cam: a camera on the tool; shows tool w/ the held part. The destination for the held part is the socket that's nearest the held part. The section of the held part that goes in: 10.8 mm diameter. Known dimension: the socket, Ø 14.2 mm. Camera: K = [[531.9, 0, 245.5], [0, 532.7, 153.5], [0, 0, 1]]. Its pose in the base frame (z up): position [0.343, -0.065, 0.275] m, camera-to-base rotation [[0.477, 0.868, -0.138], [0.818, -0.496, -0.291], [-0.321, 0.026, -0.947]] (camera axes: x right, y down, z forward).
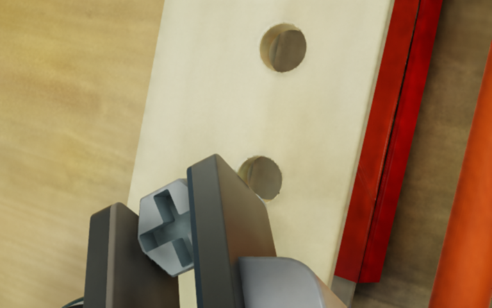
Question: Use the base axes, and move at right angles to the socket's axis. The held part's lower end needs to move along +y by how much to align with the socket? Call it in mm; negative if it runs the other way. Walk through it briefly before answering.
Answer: Move toward the bottom of the picture ≈ -8.0 mm, along [0.98, -0.20, 0.00]
Move to the far side ≈ -1.2 mm, along [-0.20, -0.98, 0.00]
y: -8.0 × -0.2 + -1.2 × -0.98 = 2.8 mm
Answer: 2.8
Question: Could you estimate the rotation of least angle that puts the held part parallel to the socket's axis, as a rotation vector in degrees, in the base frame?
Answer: [1, 3, 0]
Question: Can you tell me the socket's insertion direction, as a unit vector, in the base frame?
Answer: [0.00, 0.00, -1.00]
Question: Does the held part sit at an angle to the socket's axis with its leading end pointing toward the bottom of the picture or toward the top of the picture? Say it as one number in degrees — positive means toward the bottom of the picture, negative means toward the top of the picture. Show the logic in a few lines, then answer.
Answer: Leading end at (255, 209)
50 mm back along its center line: (178, 227)
If it were straight, that would be at (180, 240)
The difference has a component of 12.9 px toward the top of the picture
At about 5.01 px/mm, that's 12.9 / 5.01 = 2.6 mm
Its tail end leans asin(2.6 / 50) = 3° that way, so its leading end points toward the bottom of the picture
Answer: 3
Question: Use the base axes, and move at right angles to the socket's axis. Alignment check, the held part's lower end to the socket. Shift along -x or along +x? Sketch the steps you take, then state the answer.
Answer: Move toward the bottom of the picture ≈ -8.0 mm, along [0.98, -0.20, 0.00]
Move to the far side ≈ -1.2 mm, along [-0.20, -0.98, 0.00]
x: -8.0 × 0.98 + -1.2 × -0.2 = -7.6 mm
Answer: -x
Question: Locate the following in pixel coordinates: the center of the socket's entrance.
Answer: (258, 179)
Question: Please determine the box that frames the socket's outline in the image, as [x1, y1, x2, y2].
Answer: [236, 156, 281, 203]
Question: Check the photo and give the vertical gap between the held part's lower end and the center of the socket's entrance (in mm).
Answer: 7.7 mm
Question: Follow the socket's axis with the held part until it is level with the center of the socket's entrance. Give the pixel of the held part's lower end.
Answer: (263, 206)
